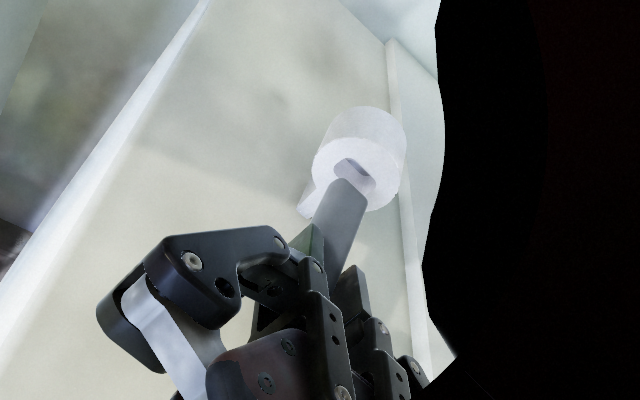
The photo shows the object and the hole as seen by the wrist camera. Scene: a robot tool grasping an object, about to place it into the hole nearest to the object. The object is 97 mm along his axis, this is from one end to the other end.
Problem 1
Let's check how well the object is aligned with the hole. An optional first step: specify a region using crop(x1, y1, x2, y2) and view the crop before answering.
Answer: crop(290, 110, 430, 250)
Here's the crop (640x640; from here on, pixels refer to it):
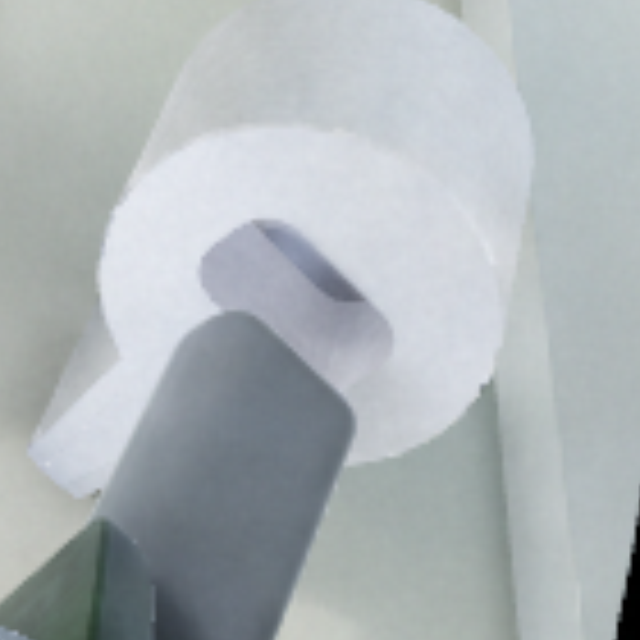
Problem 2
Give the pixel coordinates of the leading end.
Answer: [276, 367]
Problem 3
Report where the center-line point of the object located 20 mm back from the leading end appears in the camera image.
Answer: [225, 482]
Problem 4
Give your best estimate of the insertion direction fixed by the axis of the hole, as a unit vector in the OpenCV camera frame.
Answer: [0.24, -0.59, 0.77]
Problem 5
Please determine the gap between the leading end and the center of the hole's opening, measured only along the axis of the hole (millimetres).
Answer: 11
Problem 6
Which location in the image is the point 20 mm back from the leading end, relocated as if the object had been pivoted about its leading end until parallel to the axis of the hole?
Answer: [243, 468]
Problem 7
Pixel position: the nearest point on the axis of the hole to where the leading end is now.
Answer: [279, 357]
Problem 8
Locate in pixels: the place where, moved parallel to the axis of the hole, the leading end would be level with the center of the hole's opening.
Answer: [293, 316]
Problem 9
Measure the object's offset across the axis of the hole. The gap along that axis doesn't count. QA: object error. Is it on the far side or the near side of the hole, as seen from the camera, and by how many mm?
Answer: Far side, 2 mm
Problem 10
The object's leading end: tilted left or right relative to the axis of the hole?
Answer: Right
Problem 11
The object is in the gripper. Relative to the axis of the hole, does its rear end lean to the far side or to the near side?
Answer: Far side
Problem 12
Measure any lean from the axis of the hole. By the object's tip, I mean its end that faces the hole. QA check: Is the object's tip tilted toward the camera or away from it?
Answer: The tip is tilted 9° toward the camera.
